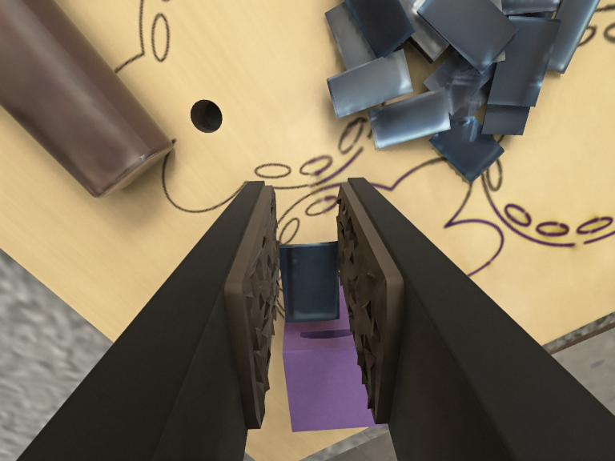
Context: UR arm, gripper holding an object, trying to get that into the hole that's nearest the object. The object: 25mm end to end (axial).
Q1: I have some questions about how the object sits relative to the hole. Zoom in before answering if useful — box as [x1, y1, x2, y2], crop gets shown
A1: [210, 200, 420, 410]
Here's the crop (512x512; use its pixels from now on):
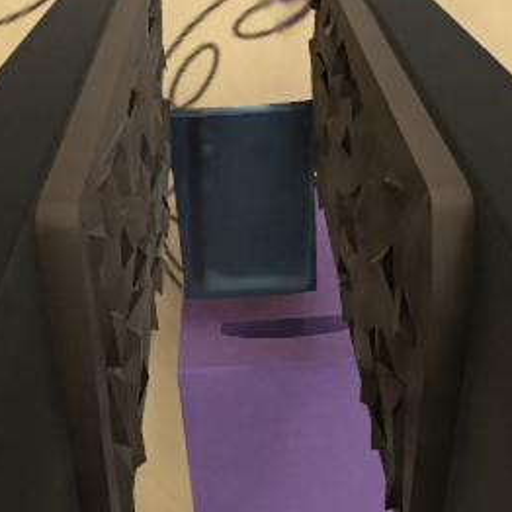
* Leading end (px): (251, 293)
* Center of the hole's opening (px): (291, 327)
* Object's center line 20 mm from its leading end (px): (242, 145)
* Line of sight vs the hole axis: 49°
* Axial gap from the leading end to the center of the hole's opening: 9 mm
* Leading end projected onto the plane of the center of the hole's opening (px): (255, 350)
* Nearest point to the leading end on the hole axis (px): (288, 272)

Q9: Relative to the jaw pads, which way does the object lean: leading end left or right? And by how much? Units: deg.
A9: Right, 1°

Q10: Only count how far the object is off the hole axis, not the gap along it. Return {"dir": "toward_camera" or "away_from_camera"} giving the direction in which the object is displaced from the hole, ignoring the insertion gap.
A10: {"dir": "toward_camera"}

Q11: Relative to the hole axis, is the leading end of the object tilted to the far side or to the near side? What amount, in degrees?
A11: Far side, 1°

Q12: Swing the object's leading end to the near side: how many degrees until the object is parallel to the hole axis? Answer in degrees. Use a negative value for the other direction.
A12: 1

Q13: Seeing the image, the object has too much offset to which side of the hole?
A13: The left

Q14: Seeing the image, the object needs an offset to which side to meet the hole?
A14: The right
